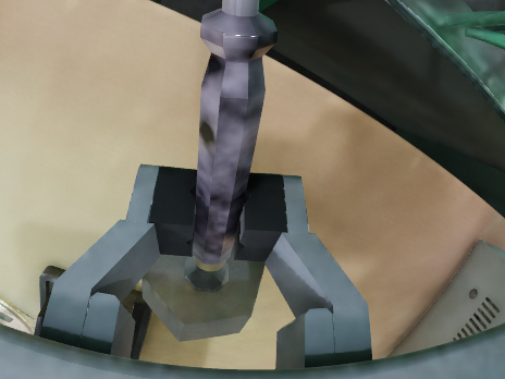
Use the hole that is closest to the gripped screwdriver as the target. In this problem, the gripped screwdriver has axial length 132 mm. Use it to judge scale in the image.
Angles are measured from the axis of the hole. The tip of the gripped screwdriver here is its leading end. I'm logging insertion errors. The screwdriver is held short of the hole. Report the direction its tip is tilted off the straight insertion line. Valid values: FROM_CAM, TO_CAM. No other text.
FROM_CAM
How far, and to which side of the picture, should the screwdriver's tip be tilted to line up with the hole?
3° to the left
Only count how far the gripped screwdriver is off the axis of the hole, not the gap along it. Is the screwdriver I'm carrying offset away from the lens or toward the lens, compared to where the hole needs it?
It's offset toward the lens.
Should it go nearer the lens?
No
